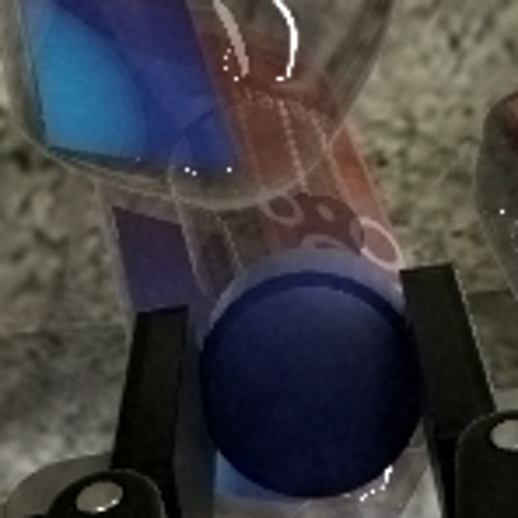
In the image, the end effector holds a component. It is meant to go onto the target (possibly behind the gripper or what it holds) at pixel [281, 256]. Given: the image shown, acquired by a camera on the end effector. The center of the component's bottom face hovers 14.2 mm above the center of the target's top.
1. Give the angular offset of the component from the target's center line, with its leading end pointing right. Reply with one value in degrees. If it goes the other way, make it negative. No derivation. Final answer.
5
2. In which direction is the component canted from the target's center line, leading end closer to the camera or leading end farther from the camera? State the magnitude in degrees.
Farther, 41°
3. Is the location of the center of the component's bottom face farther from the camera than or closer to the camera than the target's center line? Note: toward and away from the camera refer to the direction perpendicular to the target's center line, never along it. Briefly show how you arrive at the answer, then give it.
Leading end at [312, 354], target at [281, 256]
Gap along the axis ≈ 14.2 mm
Pushed straight on, it lands at [286, 279]
Its miss has a component of 23.3 px farther from the camera
Scale that way ≈ 4.28 px/mm
Offset = 23.3 / 4.28 = 5.4 mm
Final answer: Farther
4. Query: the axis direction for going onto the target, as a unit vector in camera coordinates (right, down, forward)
[-0.26, -0.61, 0.75]
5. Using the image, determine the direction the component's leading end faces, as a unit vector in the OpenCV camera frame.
[0.03, 0.00, 1.00]
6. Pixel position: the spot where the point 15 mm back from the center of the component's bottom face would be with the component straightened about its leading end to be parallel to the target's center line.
[342, 444]
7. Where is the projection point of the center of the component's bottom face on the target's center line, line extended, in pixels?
[307, 332]
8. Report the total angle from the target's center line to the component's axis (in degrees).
42°
